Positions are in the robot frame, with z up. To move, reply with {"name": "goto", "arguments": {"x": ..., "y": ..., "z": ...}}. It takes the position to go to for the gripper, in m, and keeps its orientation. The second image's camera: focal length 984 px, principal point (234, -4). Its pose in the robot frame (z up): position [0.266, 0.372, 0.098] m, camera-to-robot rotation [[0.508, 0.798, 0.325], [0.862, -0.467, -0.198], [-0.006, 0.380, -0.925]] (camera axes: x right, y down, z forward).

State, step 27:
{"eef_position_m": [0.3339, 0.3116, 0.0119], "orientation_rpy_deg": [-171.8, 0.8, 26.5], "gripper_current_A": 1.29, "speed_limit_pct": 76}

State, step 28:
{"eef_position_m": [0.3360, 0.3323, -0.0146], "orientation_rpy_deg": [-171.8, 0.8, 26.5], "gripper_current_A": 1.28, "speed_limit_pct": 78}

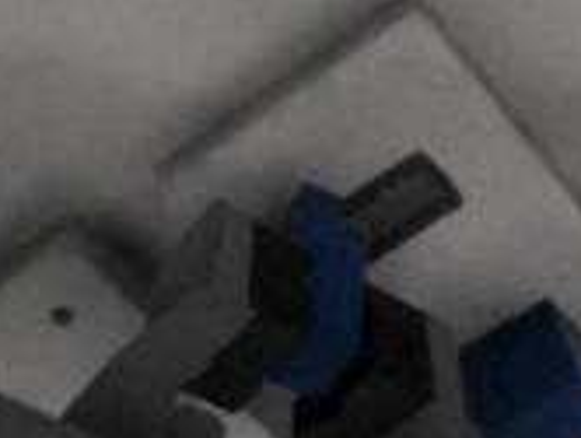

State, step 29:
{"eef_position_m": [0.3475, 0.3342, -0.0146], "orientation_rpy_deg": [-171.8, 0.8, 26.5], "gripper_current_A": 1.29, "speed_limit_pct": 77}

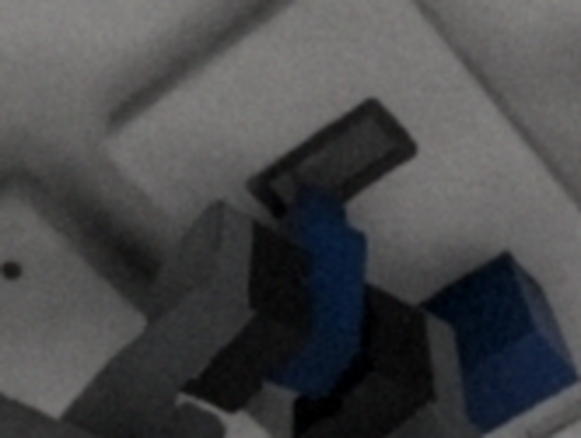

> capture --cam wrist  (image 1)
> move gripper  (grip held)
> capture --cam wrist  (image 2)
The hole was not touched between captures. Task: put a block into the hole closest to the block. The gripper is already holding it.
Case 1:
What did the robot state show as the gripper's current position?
[0.3475, 0.3342, -0.0146]
